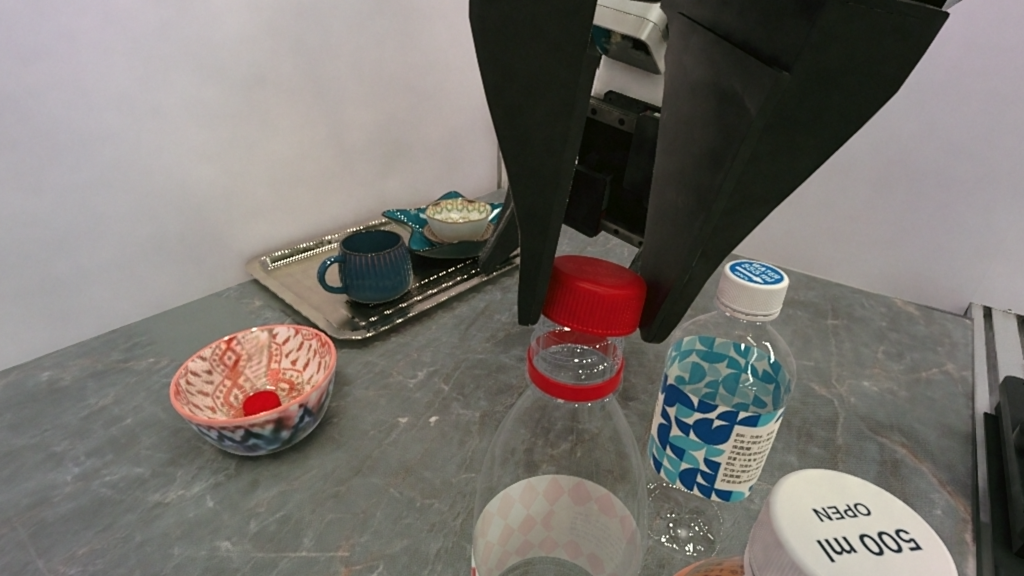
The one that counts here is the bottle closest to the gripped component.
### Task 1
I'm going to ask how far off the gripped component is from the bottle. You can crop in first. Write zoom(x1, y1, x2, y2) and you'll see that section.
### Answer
zoom(480, 230, 670, 420)
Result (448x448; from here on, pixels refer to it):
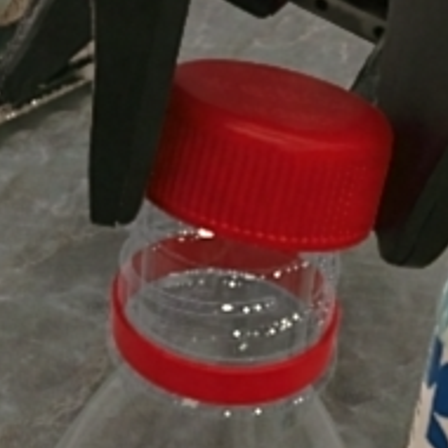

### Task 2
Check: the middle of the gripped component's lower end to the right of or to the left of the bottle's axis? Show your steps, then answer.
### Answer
Leading end at (250, 195), bottle at (232, 217)
Gap along the axis ≈ 4.1 mm
Pushed straight on, it lands at (247, 224)
Its miss has a component of 15.4 px right
Scale that way ≈ 8.47 px/mm
Offset = 15.4 / 8.47 = 1.8 mm
Final answer: right

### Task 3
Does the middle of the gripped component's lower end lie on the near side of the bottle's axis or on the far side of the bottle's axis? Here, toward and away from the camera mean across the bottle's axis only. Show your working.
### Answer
Leading end at (250, 195), bottle at (232, 217)
Gap along the axis ≈ 4.1 mm
Pushed straight on, it lands at (247, 224)
Its miss has a component of 5.6 px to the near side
Scale that way ≈ 4.62 px/mm
Offset = 5.6 / 4.62 = 1.2 mm
Final answer: near side

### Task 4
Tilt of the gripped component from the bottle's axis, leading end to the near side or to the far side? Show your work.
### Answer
If it were straight, the gripped component would be seen about 58° from end-on
It's seen about 69° from end-on
Its upper end leans 69 - 58 = 11° to the far side, so its leading end points to the near side
Final answer: near side

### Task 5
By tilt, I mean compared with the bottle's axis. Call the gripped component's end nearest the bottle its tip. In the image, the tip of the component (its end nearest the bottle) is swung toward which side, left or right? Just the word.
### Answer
left

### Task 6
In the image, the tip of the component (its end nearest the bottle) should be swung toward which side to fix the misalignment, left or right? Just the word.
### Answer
right
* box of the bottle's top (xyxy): [132, 165, 334, 276]
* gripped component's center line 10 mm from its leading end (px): (270, 116)
